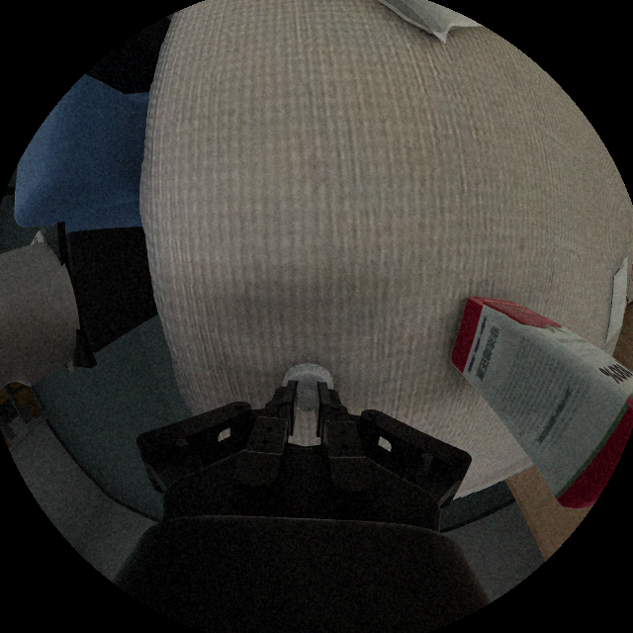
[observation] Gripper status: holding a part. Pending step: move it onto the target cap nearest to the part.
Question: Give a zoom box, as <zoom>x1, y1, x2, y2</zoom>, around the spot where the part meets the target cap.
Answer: <zoom>270, 330, 380, 440</zoom>
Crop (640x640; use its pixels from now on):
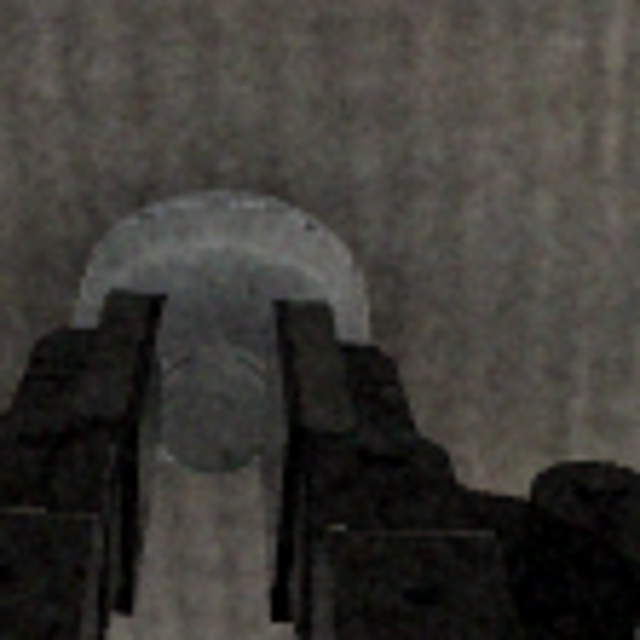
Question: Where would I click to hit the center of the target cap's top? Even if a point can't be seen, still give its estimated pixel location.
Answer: [218, 368]
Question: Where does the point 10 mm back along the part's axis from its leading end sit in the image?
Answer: [212, 432]
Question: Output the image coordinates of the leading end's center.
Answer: [215, 389]
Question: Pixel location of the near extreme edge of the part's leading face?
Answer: [219, 340]
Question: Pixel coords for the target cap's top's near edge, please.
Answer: [228, 246]
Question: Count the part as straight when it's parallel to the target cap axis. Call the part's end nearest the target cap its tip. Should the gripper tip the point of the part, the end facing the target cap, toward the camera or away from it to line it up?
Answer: Toward the camera
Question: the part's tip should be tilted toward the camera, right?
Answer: yes
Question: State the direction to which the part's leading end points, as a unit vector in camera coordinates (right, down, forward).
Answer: [0.00, -0.19, 0.98]
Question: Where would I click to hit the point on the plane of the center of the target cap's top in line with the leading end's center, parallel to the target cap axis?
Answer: [217, 367]
